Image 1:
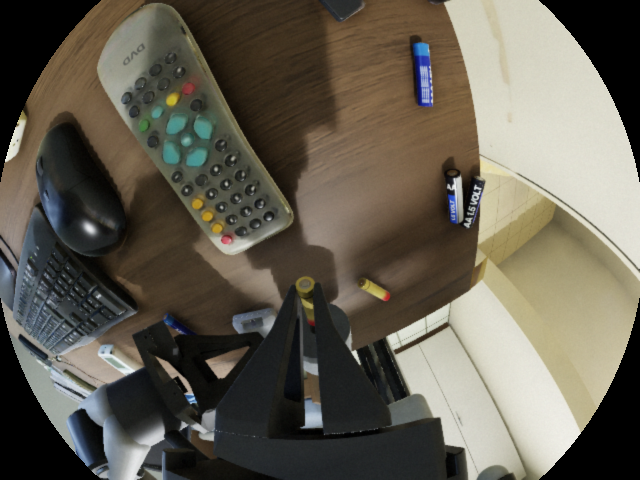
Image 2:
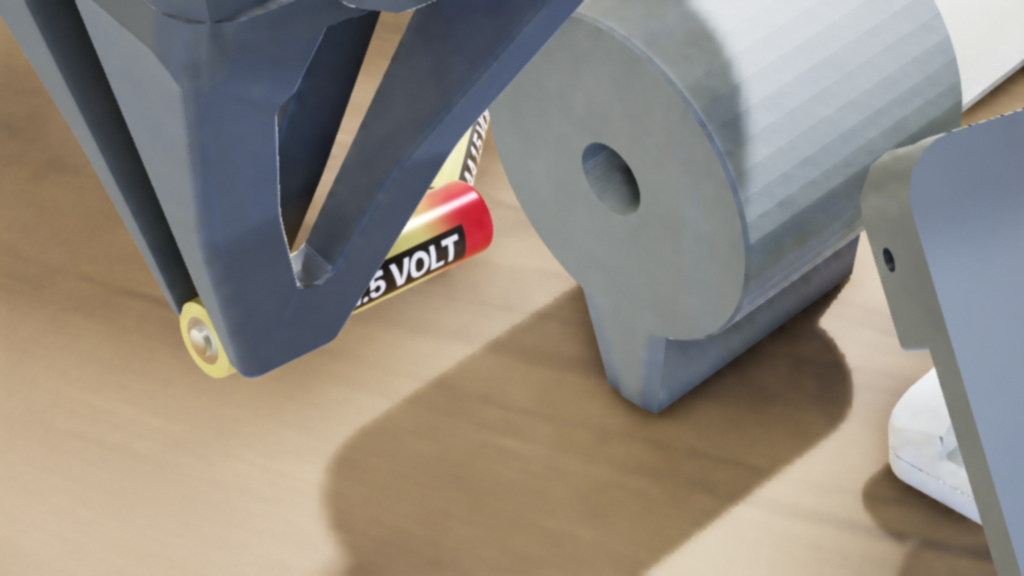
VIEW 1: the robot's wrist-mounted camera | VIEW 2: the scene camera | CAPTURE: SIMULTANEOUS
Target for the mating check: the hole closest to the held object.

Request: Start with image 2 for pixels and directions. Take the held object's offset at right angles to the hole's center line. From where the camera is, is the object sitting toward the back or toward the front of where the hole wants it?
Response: front
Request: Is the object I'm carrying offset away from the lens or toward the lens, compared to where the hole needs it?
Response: It's offset toward the lens.
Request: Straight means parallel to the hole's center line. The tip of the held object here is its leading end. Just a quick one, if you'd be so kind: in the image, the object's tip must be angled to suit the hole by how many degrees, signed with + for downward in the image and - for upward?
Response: -6°
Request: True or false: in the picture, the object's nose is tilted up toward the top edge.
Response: False
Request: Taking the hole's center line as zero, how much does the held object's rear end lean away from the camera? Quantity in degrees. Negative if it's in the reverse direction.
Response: -5
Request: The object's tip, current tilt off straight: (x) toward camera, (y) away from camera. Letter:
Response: y
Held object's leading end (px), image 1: (314, 319)
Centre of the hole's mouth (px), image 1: (316, 327)
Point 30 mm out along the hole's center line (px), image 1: (310, 305)
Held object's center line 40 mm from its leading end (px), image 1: (305, 287)
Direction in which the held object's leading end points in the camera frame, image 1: [0.10, 0.71, 0.70]
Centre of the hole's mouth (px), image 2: (610, 179)
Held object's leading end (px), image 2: (469, 215)
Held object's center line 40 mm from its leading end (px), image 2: (225, 330)
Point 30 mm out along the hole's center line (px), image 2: (449, 283)
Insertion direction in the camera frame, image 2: [0.73, -0.48, 0.48]
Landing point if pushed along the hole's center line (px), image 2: (604, 130)
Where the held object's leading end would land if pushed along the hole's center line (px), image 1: (319, 336)
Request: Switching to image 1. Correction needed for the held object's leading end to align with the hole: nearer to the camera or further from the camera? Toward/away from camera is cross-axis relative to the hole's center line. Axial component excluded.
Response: Further
